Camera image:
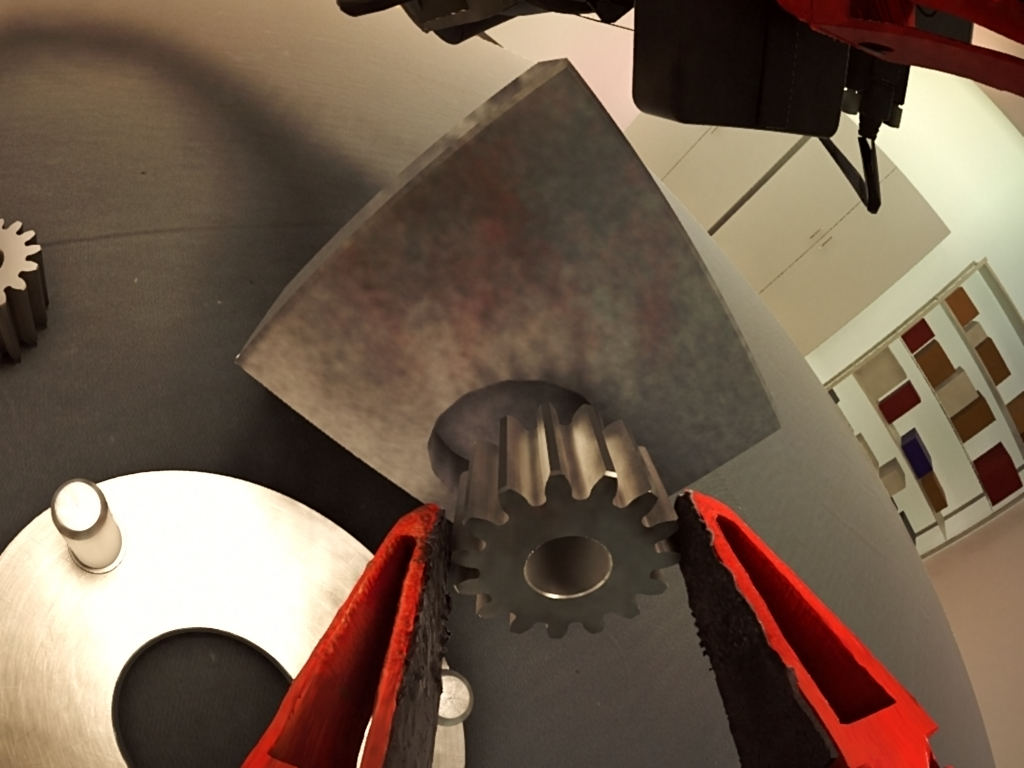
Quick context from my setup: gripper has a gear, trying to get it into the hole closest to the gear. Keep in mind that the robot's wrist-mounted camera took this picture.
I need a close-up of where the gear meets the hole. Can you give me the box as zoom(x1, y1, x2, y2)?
zoom(390, 240, 840, 690)
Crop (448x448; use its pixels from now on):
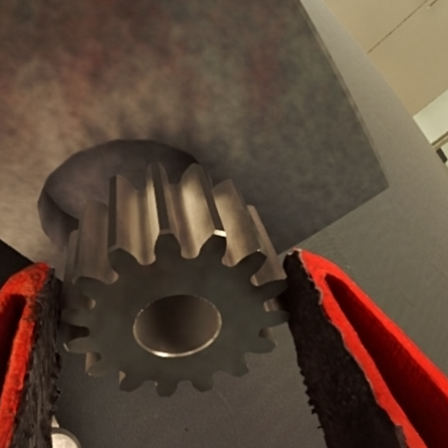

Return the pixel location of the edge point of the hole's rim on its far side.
(137, 266)

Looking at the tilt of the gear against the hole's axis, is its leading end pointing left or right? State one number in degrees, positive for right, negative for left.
+2

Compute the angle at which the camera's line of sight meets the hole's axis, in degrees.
45

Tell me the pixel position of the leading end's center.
(166, 246)

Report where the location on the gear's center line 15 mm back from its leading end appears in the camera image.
(172, 290)

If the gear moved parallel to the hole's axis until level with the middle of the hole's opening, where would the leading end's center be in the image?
(158, 206)

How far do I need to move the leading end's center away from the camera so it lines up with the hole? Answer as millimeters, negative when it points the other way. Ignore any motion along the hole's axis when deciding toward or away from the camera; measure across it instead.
+0.2

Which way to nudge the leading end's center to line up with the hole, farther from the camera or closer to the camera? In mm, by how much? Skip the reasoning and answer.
0.2 mm farther

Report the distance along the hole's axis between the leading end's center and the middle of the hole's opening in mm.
13.2 mm

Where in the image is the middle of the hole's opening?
(127, 211)

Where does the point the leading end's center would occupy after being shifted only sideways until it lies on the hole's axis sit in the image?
(132, 252)

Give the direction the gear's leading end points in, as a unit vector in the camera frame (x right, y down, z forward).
[-0.01, -0.39, 0.92]

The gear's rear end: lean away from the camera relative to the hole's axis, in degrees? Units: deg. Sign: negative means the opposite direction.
-14

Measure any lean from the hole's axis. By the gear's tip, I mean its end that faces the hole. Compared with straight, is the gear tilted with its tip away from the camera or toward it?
It's tilted with its tip away from the camera.
